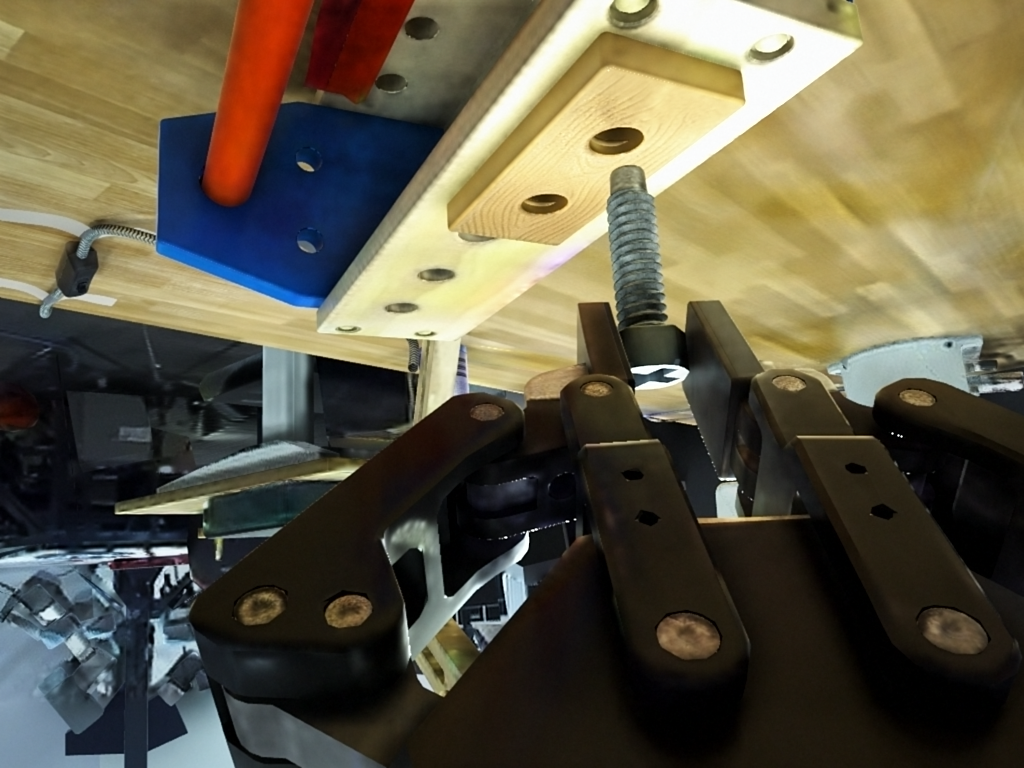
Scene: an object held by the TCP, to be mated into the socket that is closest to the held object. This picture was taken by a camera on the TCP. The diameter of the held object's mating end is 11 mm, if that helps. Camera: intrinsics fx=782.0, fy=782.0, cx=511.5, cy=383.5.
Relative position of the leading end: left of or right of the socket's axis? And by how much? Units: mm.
right, 1.6 mm
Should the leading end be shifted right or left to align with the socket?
left
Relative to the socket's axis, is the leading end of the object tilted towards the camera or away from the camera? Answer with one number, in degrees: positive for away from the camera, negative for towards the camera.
3
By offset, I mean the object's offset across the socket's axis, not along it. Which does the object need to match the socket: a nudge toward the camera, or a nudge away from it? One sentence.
It needs a nudge away from the camera.
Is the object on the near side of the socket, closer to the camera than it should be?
Yes
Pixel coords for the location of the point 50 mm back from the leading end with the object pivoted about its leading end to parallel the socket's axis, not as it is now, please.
(650, 377)
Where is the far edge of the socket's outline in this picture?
(618, 155)
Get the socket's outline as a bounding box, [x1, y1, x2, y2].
[589, 127, 644, 156]
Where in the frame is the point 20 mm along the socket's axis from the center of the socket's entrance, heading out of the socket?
(624, 217)
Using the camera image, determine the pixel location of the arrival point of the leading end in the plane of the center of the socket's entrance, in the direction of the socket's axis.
(621, 129)
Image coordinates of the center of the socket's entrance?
(616, 142)
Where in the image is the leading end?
(626, 172)
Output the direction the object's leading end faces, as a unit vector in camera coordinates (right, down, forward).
[-0.05, -0.96, 0.27]
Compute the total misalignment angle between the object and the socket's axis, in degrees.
3 degrees
